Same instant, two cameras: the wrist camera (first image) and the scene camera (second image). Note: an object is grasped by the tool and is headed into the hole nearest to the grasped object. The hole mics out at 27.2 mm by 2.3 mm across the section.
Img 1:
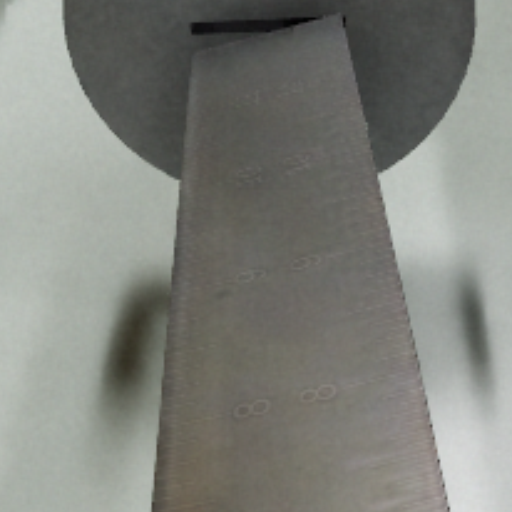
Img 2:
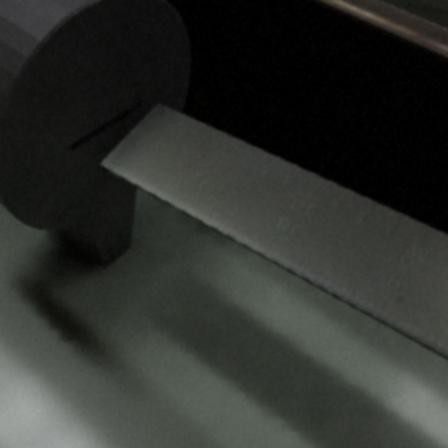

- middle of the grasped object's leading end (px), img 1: (266, 35)
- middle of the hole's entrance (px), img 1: (267, 25)
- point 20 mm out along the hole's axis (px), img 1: (261, 77)
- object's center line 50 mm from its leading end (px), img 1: (275, 168)
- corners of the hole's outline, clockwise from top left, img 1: (189, 22), (345, 15), (346, 28), (190, 34)
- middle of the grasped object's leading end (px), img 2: (129, 133)
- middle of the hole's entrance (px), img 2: (107, 125)
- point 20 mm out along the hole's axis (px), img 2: (158, 160)
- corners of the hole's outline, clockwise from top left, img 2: (69, 145), (141, 100), (141, 107), (71, 151)
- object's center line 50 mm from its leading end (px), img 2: (290, 214)
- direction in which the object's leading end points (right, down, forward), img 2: [-0.79, -0.46, 0.40]
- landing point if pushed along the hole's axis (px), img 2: (107, 118)
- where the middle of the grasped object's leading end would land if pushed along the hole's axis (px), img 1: (269, 14)
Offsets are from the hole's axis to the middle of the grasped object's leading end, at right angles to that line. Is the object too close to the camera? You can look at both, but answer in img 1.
Yes.
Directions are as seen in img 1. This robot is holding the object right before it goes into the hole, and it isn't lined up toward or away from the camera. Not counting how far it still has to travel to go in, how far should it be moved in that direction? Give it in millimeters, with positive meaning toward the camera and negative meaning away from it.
-2.1 mm
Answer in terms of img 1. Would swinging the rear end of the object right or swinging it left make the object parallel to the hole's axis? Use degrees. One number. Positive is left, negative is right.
4
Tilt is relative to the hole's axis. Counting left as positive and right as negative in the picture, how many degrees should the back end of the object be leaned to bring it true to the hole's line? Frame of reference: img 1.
4°
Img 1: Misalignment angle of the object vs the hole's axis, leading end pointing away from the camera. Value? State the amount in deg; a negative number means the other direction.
5
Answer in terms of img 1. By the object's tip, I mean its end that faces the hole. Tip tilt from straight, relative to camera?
5° away from the camera.
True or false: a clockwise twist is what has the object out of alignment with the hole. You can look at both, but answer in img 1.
False
